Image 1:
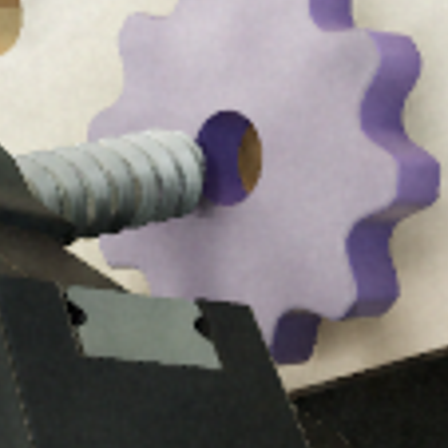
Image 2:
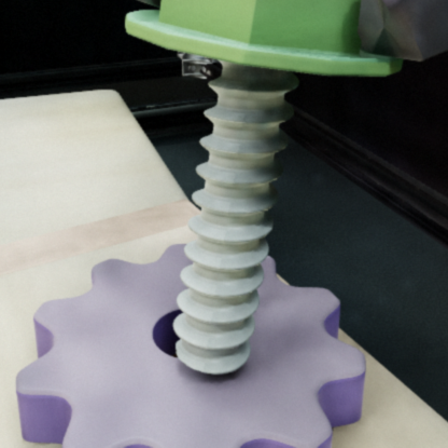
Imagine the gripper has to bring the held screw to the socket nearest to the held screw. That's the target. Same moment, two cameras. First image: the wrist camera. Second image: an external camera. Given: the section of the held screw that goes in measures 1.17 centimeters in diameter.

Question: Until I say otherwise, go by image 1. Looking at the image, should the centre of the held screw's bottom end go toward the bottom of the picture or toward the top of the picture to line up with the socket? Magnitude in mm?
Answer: 2 mm up
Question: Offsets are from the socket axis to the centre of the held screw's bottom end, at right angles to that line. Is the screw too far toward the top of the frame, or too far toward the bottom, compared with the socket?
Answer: Too far toward the bottom
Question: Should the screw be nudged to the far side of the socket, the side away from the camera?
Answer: No
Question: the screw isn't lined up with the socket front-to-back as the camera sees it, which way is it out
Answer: back, away from the camera
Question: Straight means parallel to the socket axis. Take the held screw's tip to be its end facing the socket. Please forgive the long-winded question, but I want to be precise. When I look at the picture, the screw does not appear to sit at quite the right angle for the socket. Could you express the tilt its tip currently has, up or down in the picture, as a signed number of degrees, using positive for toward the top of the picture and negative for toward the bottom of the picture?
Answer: +9°
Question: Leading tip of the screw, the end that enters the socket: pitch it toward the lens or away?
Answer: Toward the lens
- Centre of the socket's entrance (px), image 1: (226, 158)
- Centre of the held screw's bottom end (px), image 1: (177, 172)
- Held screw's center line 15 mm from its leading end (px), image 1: (96, 189)
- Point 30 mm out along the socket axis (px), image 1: (43, 151)
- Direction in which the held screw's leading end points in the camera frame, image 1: [0.72, -0.09, 0.69]
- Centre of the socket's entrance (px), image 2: (190, 331)
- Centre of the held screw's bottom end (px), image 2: (211, 354)
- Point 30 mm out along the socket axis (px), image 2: (187, 155)
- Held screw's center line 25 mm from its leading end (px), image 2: (237, 196)
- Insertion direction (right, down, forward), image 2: [0.02, 0.95, 0.31]
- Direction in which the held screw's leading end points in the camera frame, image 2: [-0.13, 0.96, 0.23]
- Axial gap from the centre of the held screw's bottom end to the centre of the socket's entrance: 1 mm
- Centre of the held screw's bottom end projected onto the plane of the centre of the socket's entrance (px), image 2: (211, 362)
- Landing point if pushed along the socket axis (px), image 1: (184, 172)
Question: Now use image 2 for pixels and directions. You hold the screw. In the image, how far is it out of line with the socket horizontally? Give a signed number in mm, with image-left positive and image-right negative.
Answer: -3 mm
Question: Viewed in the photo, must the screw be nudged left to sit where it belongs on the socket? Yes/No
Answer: Yes
